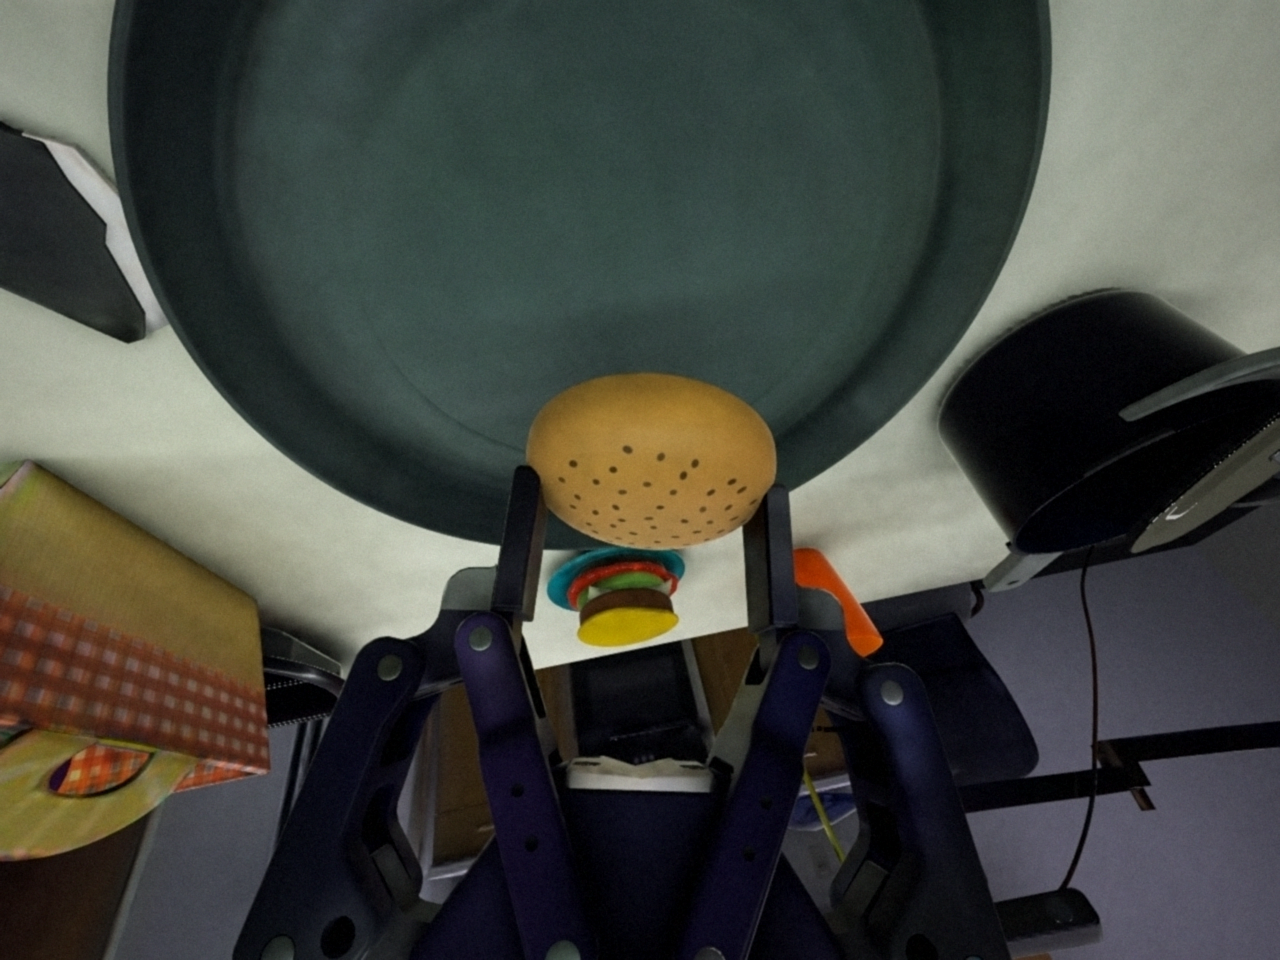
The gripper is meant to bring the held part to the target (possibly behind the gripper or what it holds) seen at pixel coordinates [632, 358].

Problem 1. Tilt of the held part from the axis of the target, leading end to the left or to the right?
right

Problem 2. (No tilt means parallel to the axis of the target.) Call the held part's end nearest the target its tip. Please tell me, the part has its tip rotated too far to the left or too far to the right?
Too far to the right.

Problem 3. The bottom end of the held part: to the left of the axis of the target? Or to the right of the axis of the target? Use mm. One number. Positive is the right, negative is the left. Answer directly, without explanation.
-1.9
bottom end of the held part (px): [651, 456]
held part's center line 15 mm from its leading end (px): [647, 501]
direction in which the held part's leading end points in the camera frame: [0.08, -0.83, 0.56]
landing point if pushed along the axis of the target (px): [627, 361]
